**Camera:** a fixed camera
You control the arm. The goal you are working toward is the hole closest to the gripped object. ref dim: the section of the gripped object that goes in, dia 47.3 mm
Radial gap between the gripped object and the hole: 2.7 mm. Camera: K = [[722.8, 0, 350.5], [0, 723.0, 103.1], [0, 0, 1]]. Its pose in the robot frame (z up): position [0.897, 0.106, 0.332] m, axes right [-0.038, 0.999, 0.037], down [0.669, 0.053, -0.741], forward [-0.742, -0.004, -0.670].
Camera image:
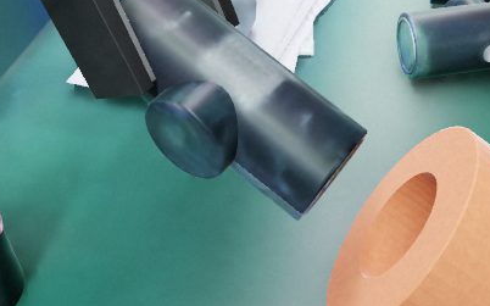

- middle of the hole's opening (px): (396, 223)
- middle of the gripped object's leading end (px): (335, 177)
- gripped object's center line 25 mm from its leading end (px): (287, 140)
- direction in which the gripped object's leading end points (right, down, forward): [0.79, 0.61, -0.06]
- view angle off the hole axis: 68 degrees

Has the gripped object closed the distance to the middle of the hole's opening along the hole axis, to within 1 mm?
no
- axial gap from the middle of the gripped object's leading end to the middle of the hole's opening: 36.2 mm
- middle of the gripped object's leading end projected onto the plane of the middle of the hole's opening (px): (402, 223)

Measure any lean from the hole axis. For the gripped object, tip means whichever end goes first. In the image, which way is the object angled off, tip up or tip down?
Tip down

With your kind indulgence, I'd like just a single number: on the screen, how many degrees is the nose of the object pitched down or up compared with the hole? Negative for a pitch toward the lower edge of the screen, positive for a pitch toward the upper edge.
-4°

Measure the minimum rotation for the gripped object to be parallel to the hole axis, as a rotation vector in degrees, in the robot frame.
[-8, 10, 12]

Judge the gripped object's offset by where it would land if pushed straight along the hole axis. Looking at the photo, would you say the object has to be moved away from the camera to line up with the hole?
Yes

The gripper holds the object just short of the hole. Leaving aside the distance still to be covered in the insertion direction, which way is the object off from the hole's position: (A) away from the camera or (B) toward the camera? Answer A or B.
B

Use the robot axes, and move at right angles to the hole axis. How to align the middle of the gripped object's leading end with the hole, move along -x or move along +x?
-x

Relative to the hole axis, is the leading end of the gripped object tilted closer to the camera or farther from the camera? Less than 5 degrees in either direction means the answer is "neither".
closer

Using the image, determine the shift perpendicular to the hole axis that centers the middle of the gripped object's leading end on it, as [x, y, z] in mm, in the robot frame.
[-3.1, -2.0, -4.1]

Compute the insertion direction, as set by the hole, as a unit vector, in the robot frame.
[0.18, 0.82, -0.55]
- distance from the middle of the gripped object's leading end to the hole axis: 5.5 mm
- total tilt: 17 degrees
